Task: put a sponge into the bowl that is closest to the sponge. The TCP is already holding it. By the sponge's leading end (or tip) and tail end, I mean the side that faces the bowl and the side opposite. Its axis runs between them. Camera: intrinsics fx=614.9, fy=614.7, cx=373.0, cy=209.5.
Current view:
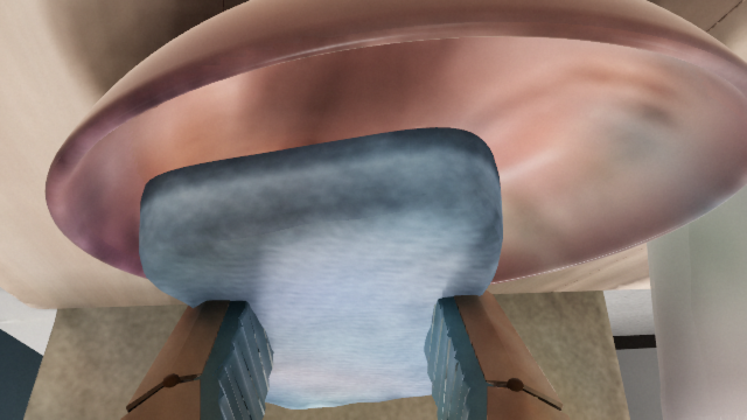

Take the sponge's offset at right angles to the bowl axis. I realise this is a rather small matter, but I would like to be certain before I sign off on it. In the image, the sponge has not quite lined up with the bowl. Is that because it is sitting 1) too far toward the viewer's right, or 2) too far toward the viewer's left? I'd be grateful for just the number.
2

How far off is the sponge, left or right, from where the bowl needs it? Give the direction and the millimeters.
20.1 mm left

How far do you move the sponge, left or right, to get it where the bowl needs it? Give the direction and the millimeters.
20.1 mm right

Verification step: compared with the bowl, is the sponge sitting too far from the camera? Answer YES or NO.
NO

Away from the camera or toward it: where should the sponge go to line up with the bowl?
Away from it

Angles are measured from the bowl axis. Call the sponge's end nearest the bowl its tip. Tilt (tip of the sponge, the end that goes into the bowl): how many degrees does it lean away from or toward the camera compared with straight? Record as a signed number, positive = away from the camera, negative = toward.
12°

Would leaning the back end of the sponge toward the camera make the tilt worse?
Yes
